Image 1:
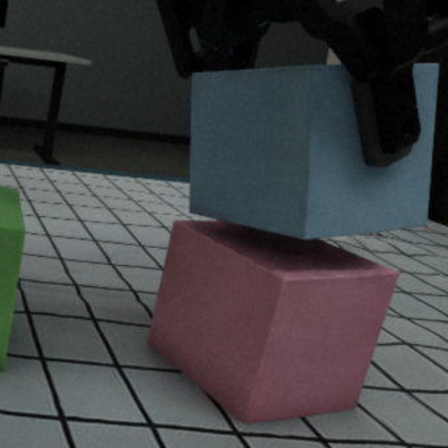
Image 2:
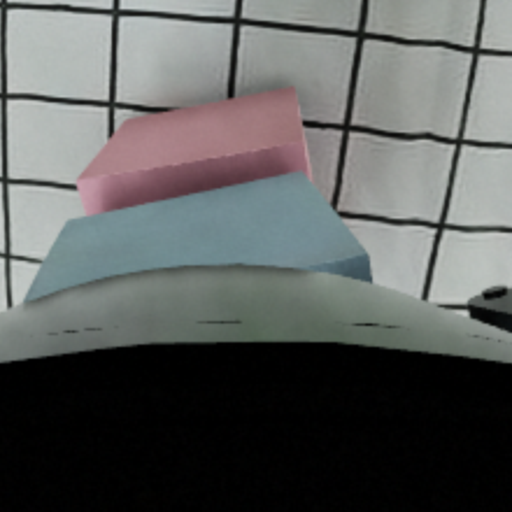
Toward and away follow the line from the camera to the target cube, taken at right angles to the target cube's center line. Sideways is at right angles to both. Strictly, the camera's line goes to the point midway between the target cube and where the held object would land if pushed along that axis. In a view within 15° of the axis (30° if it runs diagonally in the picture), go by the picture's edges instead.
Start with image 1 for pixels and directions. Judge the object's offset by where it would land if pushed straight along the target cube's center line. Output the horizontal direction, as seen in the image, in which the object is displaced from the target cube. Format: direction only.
right
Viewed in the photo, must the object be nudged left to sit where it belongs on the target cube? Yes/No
Yes
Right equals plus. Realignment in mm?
-5.5 mm
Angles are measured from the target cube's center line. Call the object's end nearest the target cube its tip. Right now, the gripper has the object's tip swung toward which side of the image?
Right
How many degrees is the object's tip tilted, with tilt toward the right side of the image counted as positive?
11.0°
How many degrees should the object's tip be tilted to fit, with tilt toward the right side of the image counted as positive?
-11.0°
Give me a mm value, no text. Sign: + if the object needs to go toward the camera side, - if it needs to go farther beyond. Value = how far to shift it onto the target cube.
4.8
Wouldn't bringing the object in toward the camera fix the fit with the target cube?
Yes
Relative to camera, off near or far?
Far
